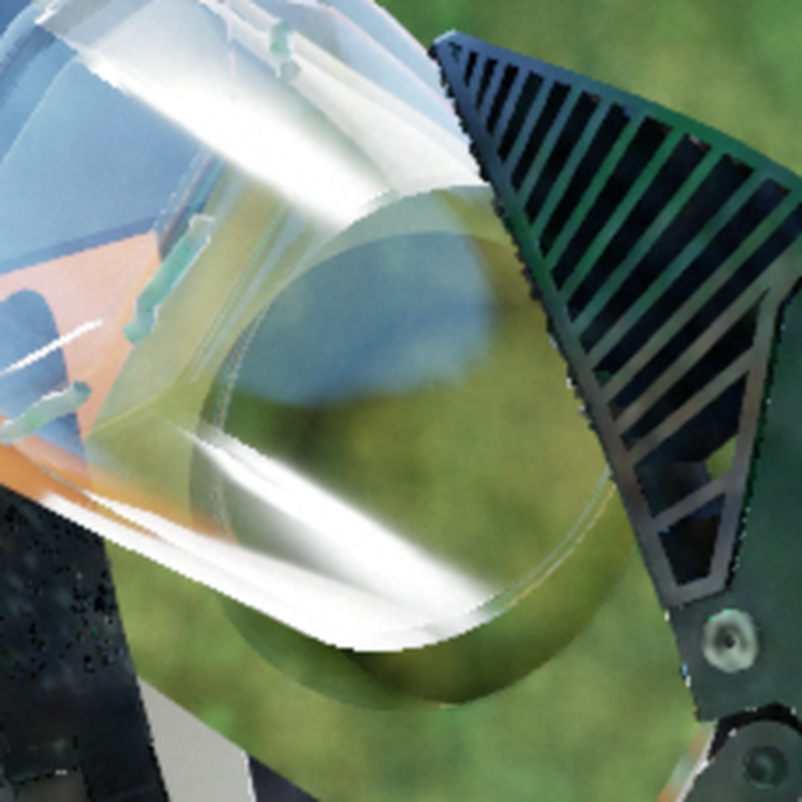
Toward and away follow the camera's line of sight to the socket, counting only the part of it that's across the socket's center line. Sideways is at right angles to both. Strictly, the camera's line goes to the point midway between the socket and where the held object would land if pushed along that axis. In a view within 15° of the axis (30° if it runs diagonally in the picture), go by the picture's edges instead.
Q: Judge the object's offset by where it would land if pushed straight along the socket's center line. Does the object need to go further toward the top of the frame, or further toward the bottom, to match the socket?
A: Further toward the bottom

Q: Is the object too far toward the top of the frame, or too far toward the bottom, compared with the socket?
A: Too far toward the top

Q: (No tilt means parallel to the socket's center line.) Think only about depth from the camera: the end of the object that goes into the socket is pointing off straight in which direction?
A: Toward the camera

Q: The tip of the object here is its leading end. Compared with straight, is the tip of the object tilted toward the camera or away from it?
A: The tip is tilted 15° toward the camera.
